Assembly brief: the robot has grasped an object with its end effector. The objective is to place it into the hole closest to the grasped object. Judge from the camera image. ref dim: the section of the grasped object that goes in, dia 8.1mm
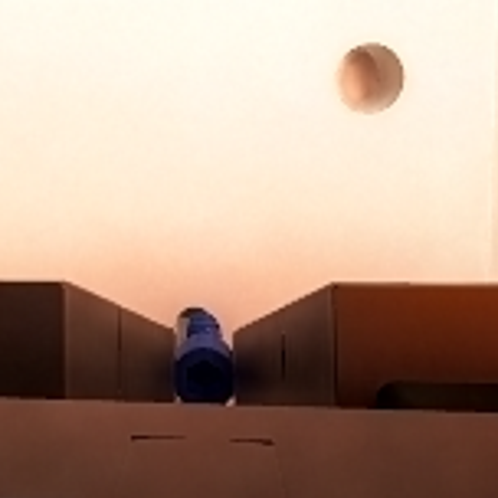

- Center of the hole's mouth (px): [193, 325]
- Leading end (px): [204, 329]
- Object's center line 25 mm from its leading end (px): [204, 371]
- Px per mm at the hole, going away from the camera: 3.9
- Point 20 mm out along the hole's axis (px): [207, 367]
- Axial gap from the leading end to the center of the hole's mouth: 2 mm
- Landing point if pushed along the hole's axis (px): [202, 325]
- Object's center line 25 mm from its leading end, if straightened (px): [223, 386]

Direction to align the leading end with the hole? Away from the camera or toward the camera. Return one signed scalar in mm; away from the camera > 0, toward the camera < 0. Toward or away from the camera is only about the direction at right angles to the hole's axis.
-1

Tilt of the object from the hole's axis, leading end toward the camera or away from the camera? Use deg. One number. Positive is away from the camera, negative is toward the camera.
9

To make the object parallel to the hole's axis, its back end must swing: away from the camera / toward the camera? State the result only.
Away

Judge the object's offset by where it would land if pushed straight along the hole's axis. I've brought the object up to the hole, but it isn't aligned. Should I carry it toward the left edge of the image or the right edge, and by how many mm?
The left edge, 2 mm

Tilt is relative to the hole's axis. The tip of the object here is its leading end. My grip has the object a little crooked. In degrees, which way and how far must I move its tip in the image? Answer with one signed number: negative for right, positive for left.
6°
